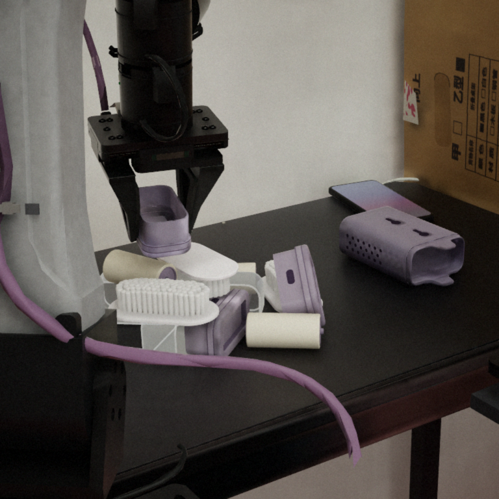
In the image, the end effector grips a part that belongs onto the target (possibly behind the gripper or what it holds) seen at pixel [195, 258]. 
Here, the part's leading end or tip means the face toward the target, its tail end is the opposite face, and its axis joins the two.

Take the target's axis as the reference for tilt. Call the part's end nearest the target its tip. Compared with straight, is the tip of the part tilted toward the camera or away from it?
The tip is tilted 7° away from the camera.
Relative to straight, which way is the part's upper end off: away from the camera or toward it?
Its upper end is off toward the camera.
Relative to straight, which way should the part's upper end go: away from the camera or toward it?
Its upper end should go away from the camera.
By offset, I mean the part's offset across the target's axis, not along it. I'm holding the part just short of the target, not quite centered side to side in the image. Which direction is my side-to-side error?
Leftward.
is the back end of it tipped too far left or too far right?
right
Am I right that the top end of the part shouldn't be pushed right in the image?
Yes
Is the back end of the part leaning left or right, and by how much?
Right, 2°
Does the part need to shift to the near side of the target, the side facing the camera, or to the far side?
far
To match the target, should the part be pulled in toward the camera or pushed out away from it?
Pushed out
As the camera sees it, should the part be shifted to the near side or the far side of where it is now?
the far side
